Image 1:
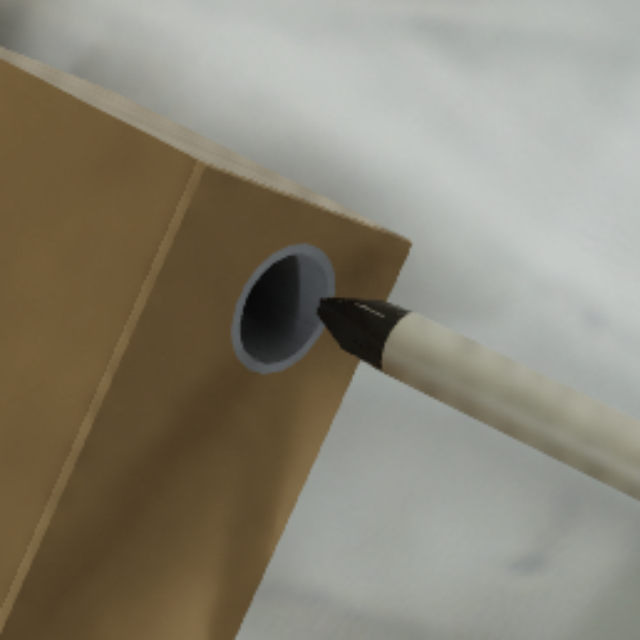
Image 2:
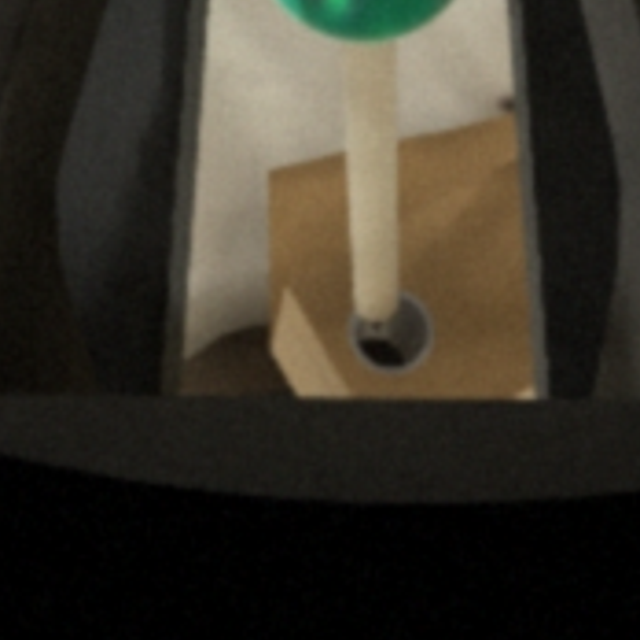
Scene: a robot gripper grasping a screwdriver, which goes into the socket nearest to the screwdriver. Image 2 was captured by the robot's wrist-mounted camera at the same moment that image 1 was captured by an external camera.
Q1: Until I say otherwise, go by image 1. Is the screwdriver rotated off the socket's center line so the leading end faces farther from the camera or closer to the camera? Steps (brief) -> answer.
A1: If it were straight, the screwdriver would be seen about 51° from end-on
It's seen about 62° from end-on
Its back end leans 62 - 51 = 11° farther from the camera, so its leading end points closer to the camera
Final answer: closer
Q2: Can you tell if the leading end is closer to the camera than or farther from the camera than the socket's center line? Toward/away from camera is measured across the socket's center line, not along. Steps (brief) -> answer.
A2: Image 1: leading end at [322, 304], socket at [284, 309]
Image 2: leading end at [377, 324], socket at [391, 331]
Let g be the gap along the axis, d the offset away from image 1's camera, and s the offset downward in image 1
s ≈ -1.6 mm
In image 1 it looks 2.2 mm out along the axis: 0.77 g + 0.64 d = 2.2
In image 2 it looks -1.7 mm across the axis (right is positive): -0.75 d + 0.67 s = -1.7
Solving: g = 2.2 mm, d = 0.8 mm
Final answer: farther
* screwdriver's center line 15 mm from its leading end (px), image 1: [497, 391]
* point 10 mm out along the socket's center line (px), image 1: [383, 363]
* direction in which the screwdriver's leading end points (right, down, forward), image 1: [-0.82, -0.40, 0.40]
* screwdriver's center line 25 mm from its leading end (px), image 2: [375, 233]
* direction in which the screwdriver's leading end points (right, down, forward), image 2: [0.07, 0.47, 0.88]
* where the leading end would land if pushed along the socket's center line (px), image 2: [375, 328]
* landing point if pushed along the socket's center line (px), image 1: [302, 294]
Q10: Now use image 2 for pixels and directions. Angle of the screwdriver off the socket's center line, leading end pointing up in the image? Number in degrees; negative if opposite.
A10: -9
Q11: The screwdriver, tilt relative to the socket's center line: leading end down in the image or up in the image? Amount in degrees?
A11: 9° down
